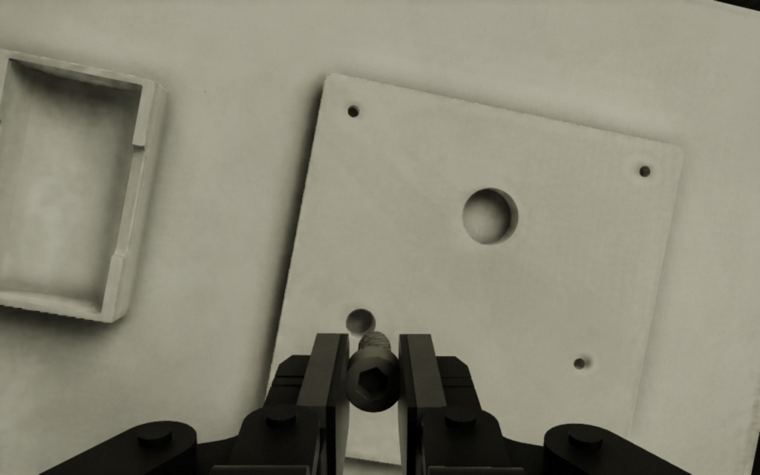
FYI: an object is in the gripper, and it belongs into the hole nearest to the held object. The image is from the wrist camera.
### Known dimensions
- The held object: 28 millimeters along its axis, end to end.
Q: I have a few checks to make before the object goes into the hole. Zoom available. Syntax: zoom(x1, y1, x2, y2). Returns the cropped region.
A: zoom(300, 280, 420, 400)
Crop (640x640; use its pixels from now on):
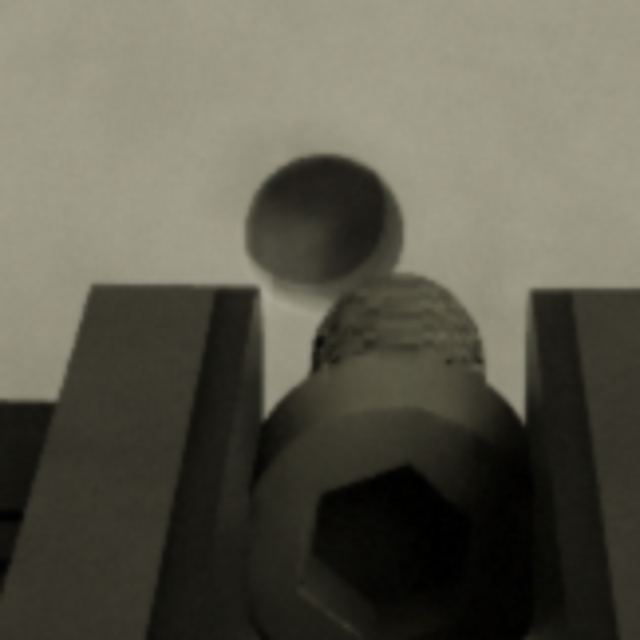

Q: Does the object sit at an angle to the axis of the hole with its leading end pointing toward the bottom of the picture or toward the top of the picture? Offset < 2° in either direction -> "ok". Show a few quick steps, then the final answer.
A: Leading end at (398, 357)
20 mm back along its center line: (393, 495)
If it were straight, that would be at (448, 448)
The difference has a component of 46.5 px toward the bottom of the picture
At about 24.24 px/mm, that's 46.5 / 24.24 = 1.9 mm
Its tail end leans asin(1.9 / 20) = 5° that way, so its leading end points toward the top of the picture
Answer: up

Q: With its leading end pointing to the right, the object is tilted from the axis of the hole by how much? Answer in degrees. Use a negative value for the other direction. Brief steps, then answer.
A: Leading end at (398, 357)
20 mm back along its center line: (393, 495)
If it were straight, that would be at (448, 448)
The difference has a component of 53.9 px to the left
At about 24.29 px/mm, that's 53.9 / 24.29 = 2.2 mm
Its tail end leans asin(2.2 / 20) = 6° that way, so its leading end points to the right
Answer: +6

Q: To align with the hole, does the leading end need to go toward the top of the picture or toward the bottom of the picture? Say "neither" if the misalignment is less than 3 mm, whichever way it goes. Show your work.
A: Leading end at (398, 357), hole at (323, 235)
Gap along the axis ≈ 34.3 mm
Pushed straight in, it lands at (335, 241)
Its miss has a component of 6.0 px toward the bottom of the picture
Scale that way ≈ 18.12 px/mm
Offset = 6.0 / 18.12 = 0.3 mm
Answer: neither

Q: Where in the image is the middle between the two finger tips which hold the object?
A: (391, 583)

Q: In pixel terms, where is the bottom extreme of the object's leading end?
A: (398, 441)

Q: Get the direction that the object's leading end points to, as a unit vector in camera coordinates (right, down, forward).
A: [0.00, -0.13, 0.99]

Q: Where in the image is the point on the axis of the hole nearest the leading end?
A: (384, 350)
